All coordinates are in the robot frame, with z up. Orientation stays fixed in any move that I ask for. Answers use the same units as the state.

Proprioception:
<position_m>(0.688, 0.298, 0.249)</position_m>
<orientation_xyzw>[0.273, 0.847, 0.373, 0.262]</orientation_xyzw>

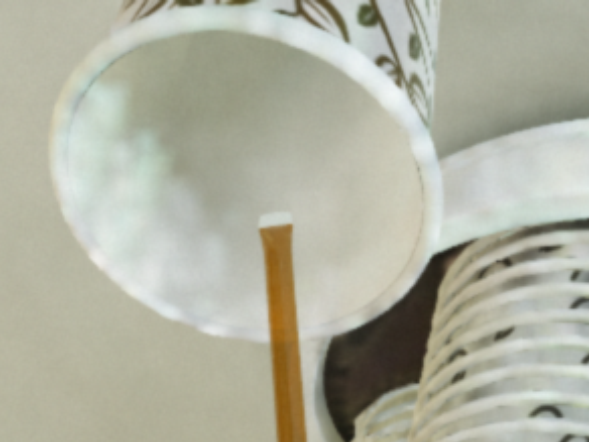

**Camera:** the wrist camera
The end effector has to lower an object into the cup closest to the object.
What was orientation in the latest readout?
[0.273, 0.847, 0.373, 0.262]
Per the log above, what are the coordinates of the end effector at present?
(0.688, 0.298, 0.249)
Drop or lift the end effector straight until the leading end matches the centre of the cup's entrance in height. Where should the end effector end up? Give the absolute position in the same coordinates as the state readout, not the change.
(0.688, 0.298, 0.245)
